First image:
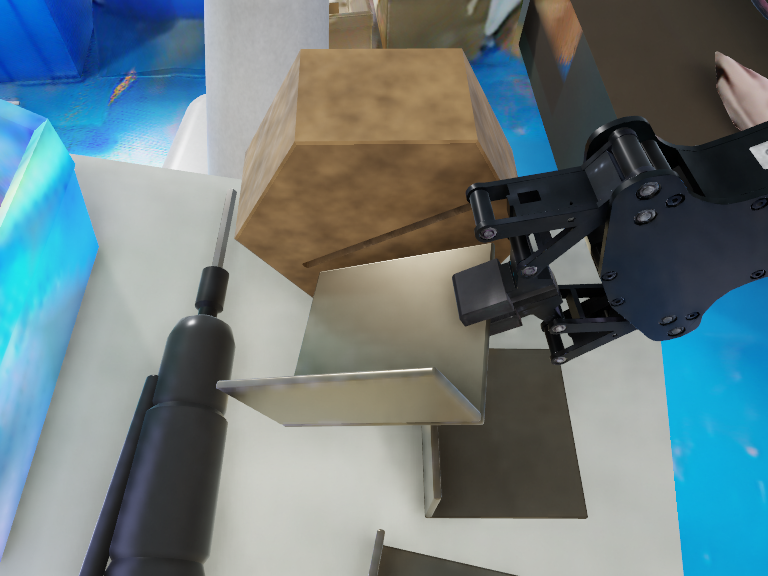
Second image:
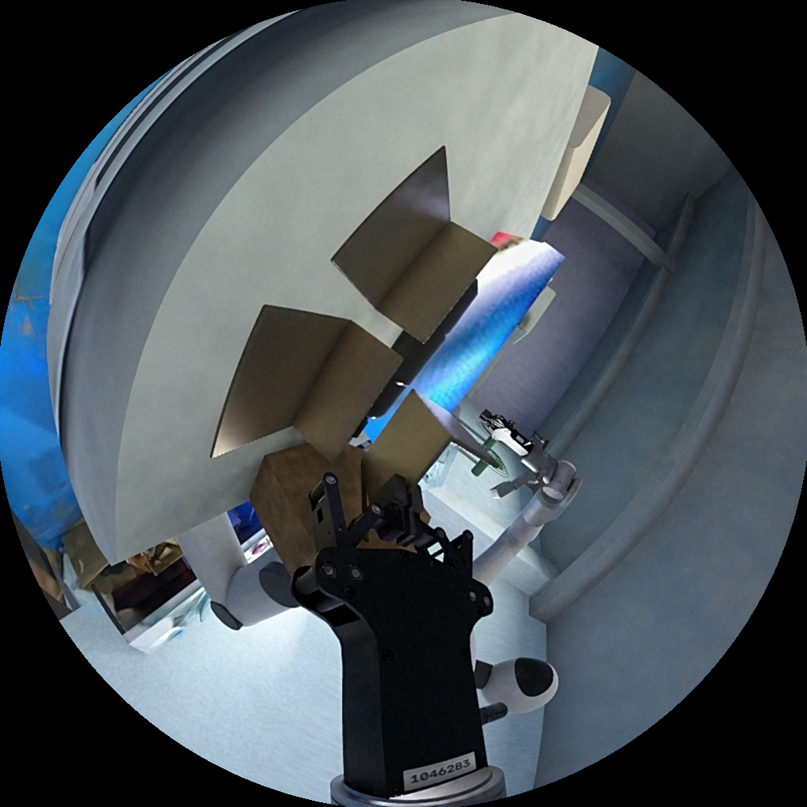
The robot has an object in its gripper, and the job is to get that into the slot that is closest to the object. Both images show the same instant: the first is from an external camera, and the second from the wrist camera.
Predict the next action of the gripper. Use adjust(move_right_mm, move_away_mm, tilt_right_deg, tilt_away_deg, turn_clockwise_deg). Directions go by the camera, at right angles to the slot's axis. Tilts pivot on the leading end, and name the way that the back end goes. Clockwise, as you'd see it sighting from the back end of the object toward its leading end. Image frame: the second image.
adjust(0.3, 6.6, 1, -11, -1)
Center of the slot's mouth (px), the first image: (383, 237)
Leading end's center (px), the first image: (400, 259)
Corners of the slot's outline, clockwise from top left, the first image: (301, 263), (472, 201), (476, 207), (306, 268)
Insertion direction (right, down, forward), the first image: [-0.04, -0.85, 0.53]
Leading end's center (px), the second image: (367, 490)
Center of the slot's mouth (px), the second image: (364, 495)
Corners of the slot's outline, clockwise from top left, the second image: (360, 458), (365, 459), (369, 542), (362, 541)
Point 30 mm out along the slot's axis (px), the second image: (385, 468)
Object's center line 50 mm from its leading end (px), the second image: (410, 433)
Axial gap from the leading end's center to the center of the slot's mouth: 11 mm
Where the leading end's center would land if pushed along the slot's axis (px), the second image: (360, 499)
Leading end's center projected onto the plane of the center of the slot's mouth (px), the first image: (399, 237)
